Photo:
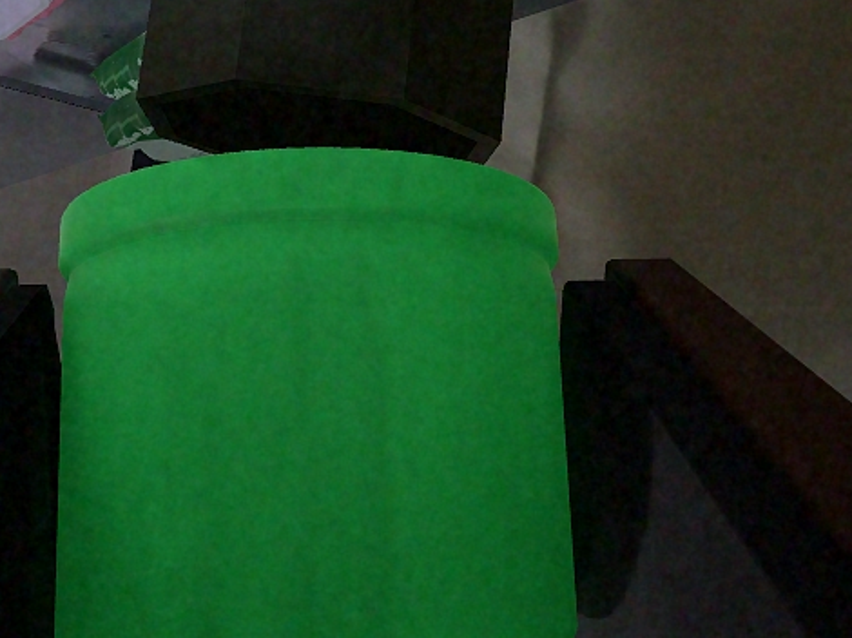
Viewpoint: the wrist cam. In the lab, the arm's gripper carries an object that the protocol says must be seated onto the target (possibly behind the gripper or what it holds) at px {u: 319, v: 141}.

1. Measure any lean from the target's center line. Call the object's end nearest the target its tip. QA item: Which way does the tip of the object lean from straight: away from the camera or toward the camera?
The tip leans 7° away from the camera.
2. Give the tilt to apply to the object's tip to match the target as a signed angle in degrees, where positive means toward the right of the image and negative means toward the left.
+8°
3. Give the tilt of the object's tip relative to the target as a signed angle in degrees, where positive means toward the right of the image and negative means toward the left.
-8°
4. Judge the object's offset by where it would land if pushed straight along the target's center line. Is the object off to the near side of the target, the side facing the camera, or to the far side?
near
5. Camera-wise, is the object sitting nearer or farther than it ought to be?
nearer
